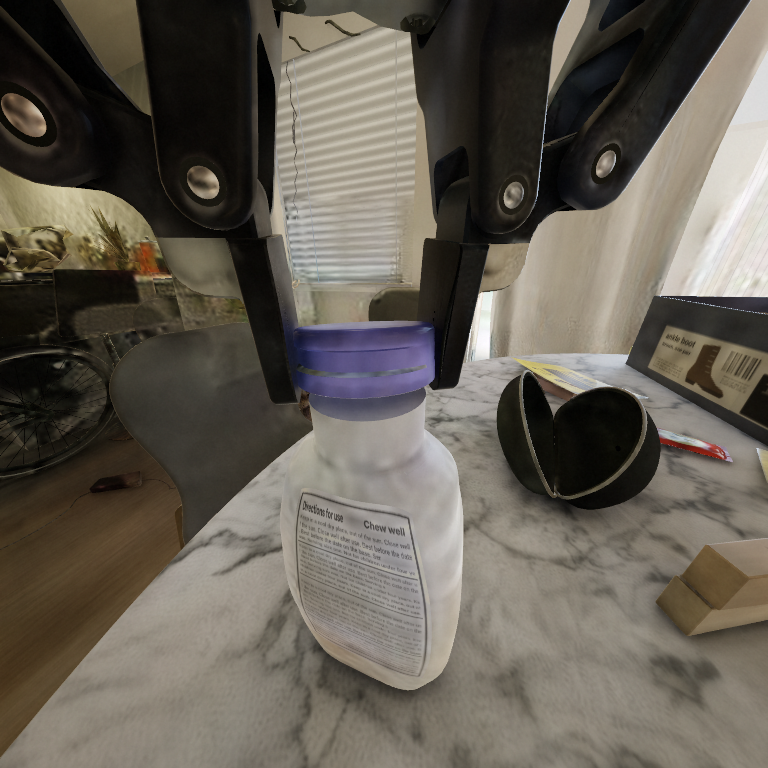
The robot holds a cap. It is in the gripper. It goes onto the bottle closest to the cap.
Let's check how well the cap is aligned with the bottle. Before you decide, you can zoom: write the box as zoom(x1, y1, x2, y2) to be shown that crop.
zoom(250, 280, 450, 480)
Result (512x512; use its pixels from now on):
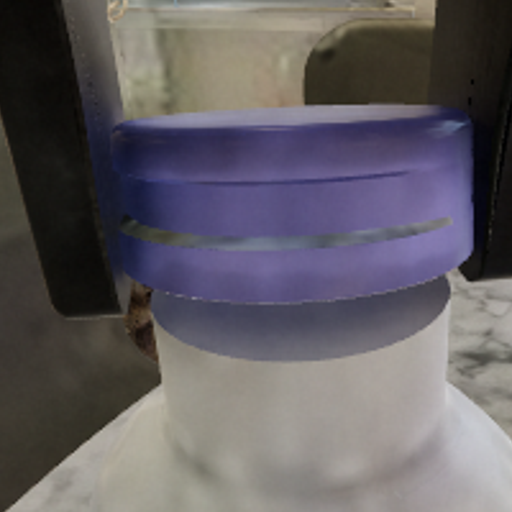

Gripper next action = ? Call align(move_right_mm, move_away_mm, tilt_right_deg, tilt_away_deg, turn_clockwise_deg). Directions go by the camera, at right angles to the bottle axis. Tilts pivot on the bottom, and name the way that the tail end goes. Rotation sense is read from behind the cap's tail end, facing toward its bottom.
align(0.0, 0.0, 0, -8, 0)

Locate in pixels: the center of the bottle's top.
(300, 282)

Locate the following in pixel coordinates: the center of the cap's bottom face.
(298, 248)

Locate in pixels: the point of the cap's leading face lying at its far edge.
(297, 214)

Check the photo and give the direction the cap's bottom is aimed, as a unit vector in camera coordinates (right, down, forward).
[0.04, 0.96, 0.28]

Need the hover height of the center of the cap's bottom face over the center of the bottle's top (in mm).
4

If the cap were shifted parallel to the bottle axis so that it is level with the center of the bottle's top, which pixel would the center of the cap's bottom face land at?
(300, 282)

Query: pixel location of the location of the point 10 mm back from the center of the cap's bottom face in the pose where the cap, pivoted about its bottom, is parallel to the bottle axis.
(294, 163)
